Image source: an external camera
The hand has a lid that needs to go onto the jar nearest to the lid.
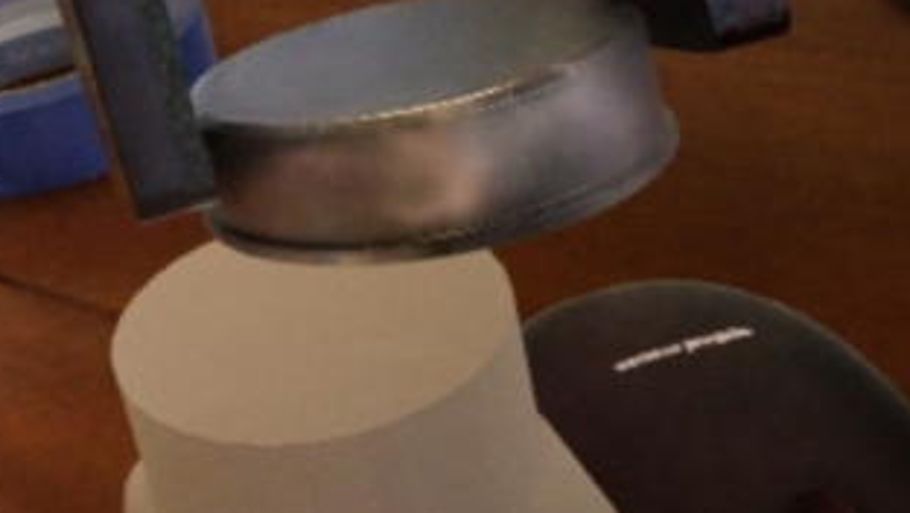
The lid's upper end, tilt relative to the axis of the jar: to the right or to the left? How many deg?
left, 1°
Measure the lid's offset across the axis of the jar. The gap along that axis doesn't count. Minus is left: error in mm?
14.2 mm
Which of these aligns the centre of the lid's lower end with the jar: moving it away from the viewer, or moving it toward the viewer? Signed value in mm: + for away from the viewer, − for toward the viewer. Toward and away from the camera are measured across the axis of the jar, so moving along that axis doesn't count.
-6.4
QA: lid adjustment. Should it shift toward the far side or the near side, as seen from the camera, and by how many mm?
Near side, 6.4 mm
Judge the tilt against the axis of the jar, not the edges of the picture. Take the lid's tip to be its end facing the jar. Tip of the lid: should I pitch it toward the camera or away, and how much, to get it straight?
Away, 9°
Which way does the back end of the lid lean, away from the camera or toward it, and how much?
Away from the camera, 9 degrees.
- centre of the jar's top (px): (304, 313)
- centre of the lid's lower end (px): (430, 170)
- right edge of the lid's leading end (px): (675, 119)
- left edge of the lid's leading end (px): (200, 217)
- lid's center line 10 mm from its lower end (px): (407, 69)
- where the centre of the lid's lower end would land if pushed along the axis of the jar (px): (446, 251)
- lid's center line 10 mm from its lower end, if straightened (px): (411, 75)
